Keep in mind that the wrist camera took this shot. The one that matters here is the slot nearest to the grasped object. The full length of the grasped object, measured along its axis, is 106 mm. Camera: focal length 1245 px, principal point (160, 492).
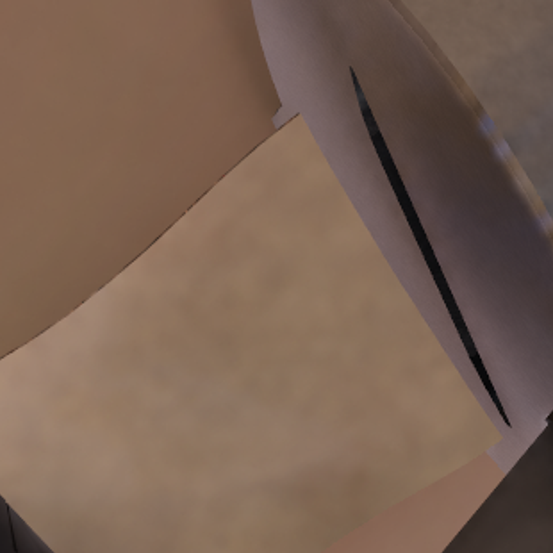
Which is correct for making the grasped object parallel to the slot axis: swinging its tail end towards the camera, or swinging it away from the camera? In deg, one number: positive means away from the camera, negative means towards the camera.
-2
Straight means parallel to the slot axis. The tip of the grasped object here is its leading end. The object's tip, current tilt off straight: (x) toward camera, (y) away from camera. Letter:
x
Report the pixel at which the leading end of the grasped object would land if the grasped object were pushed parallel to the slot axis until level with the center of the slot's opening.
(437, 263)
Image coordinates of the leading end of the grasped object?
(406, 281)
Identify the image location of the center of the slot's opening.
(429, 257)
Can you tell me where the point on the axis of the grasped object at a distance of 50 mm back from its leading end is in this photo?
(107, 500)
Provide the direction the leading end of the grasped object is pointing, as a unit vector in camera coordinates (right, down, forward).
[0.81, -0.59, -0.08]
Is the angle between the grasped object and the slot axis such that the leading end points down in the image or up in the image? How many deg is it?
up, 5°
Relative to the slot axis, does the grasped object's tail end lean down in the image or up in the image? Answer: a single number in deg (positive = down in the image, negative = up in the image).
5
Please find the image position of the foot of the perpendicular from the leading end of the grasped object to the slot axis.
(399, 275)
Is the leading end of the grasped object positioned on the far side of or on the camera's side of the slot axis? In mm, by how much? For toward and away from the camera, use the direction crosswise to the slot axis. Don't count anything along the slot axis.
camera's side, 2.0 mm
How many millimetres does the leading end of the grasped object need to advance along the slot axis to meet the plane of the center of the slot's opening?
4.7 mm
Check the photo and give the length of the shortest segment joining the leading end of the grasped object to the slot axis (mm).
2.3 mm
